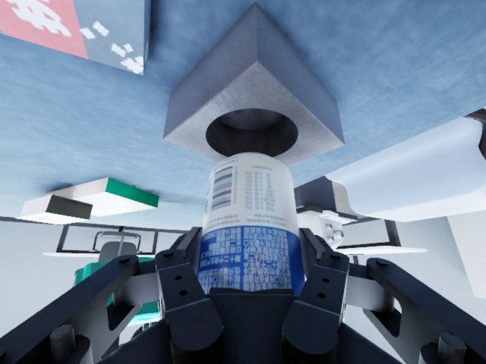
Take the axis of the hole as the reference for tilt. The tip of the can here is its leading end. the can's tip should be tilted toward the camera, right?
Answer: yes
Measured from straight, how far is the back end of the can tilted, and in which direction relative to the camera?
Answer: 10.9°, toward the camera
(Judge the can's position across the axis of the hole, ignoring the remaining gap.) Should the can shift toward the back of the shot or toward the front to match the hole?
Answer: Toward the front
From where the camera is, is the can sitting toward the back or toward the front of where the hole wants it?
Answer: back
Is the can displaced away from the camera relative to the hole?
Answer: Yes
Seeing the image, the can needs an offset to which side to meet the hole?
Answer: The right
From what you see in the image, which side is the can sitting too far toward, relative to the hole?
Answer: The left
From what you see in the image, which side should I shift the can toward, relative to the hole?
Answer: The right
